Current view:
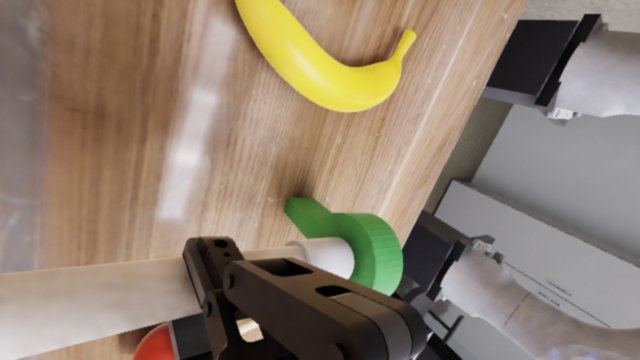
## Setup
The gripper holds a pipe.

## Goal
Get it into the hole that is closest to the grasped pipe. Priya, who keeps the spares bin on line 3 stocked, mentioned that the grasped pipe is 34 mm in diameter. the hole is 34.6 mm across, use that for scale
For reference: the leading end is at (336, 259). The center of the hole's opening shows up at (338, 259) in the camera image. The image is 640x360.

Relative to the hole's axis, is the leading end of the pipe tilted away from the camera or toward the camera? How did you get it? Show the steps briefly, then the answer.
Leading end at (336, 259)
50 mm back along its center line: (286, 268)
If it were straight, that would be at (281, 268)
The difference has a component of 4.3 px toward the camera
At about 0.86 px/mm, that's 4.3 / 0.86 = 5.0 mm
Its rear end leans asin(5.0 / 50) = 6° that way, so its leading end points away from the camera
=> Away

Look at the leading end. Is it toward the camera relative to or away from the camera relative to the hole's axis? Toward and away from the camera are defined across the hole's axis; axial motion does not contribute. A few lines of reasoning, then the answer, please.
Leading end at (336, 259), hole at (338, 259)
Gap along the axis ≈ 5.8 mm
Pushed straight in, it lands at (341, 258)
Its miss has a component of 4.1 px toward the camera
Scale that way ≈ 0.89 px/mm
Offset = 4.1 / 0.89 = 4.6 mm
=> Toward

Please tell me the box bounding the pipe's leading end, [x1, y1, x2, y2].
[320, 237, 354, 282]

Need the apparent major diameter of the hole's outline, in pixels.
46 px

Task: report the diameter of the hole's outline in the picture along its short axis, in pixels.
30 px

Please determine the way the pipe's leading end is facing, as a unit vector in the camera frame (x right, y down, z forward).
[0.68, 0.10, 0.72]

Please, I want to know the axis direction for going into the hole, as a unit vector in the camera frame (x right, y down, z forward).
[0.75, 0.08, 0.65]
